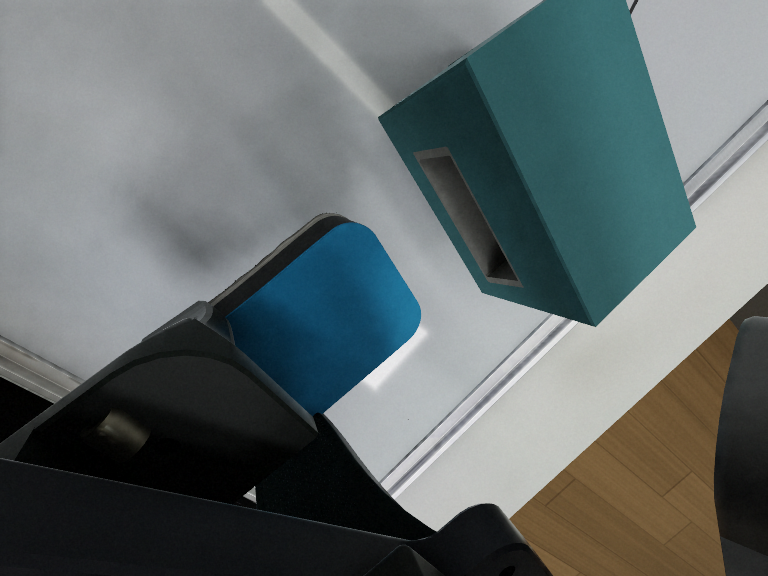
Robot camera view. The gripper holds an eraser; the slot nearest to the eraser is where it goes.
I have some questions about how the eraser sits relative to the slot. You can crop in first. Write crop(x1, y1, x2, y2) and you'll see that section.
crop(140, 0, 540, 400)
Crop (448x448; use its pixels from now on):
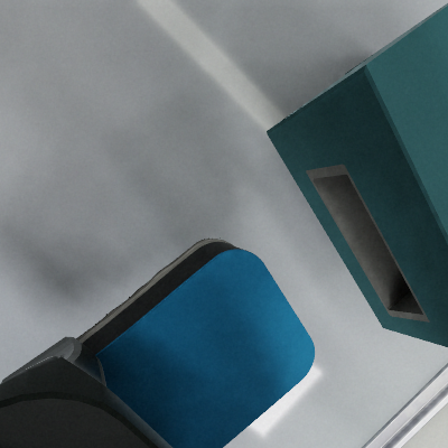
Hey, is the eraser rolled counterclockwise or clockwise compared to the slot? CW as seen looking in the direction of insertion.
Clockwise
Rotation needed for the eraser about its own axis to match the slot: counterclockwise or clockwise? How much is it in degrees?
Counterclockwise, 10 degrees
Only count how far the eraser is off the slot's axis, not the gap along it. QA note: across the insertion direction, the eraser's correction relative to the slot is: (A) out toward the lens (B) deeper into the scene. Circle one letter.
B
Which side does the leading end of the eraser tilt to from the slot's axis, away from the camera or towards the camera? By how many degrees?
Towards, 1 degree
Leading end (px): (278, 294)
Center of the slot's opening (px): (369, 249)
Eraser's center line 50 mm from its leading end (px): (145, 403)
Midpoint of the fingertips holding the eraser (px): (116, 421)
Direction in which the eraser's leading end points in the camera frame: [0.76, -0.63, 0.17]
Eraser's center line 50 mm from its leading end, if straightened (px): (144, 403)
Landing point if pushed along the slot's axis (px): (357, 229)
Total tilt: 1 degree
